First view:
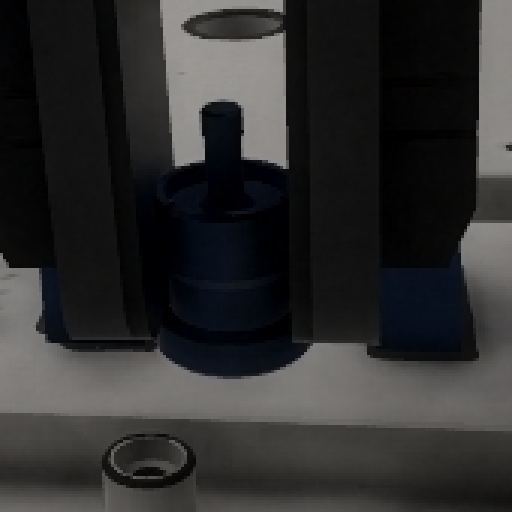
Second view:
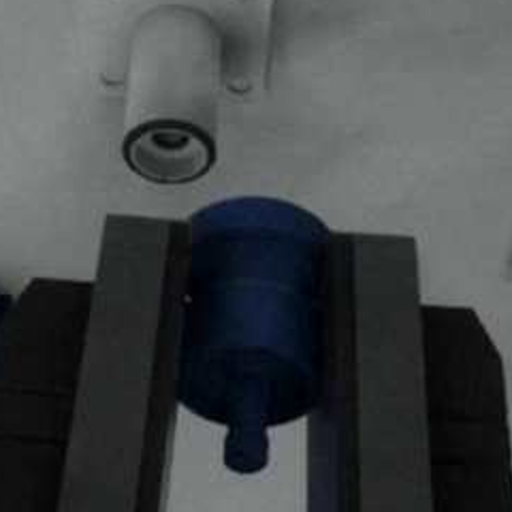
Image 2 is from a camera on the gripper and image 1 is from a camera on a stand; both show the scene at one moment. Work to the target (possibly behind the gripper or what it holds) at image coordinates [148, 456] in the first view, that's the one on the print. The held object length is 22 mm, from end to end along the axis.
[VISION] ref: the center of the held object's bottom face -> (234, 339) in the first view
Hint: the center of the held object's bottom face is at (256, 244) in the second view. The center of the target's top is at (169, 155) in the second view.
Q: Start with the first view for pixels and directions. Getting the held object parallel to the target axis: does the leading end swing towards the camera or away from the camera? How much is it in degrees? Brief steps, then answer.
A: If it were straight, the held object would be seen about 61° from end-on
It's seen about 60° from end-on
Its rear end leans 61 - 60 = 1° towards the camera, so its leading end points away from the camera
Final answer: Towards, 1°
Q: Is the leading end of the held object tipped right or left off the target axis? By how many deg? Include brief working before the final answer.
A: Leading end at (234, 339)
20 mm back along its center line: (221, 125)
If it were straight, that would be at (226, 123)
The difference has a component of 4.7 px left
At about 12.38 px/mm, that's 4.7 / 12.38 = 0.4 mm
Its rear end leans asin(0.4 / 20) = 1° that way, so its leading end points right
Final answer: Right, 1°
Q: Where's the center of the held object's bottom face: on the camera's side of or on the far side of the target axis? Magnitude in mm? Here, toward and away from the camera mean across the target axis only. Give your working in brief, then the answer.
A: The first view: leading end at (234, 339), target at (148, 456)
The second view: leading end at (256, 244), target at (169, 155)
Let g be the gap along the axis, d the offset away from the first view's camera, and s the offset to the right in the first view
s ≈ 8.1 mm
In the first view it looks 9.6 mm out along the axis: 0.83 g + 0.55 d - 0.02 s = 9.6
In the second view it looks 7.0 mm out along the axis: 0.74 g - 0.66 d - 0.1 s = 7.0
Solving: g = 11.2 mm, d = 0.8 mm
Final answer: Far side, 0.8 mm
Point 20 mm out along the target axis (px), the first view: (135, 255)
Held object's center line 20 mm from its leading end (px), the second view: (246, 446)
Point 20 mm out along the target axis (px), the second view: (156, 335)
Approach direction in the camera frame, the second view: [-0.05, -0.76, 0.65]
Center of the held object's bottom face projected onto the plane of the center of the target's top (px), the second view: (258, 147)
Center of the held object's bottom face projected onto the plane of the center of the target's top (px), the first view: (238, 449)
